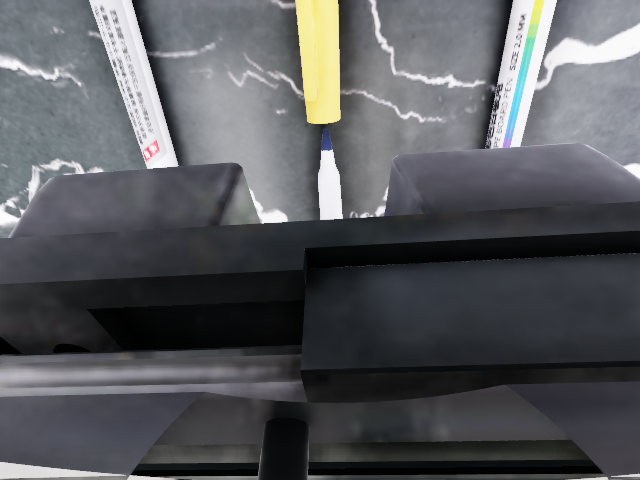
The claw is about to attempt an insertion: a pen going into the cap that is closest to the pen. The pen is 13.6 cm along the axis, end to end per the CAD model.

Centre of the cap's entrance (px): (323,120)
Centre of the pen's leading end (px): (325,127)
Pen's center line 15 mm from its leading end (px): (328,170)
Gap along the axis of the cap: 3.4 mm
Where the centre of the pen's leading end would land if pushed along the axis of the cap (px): (324,117)
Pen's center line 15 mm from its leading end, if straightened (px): (327,169)
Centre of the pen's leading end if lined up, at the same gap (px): (324,130)
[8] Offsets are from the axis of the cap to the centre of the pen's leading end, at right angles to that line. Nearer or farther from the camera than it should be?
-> farther
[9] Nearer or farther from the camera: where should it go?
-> nearer
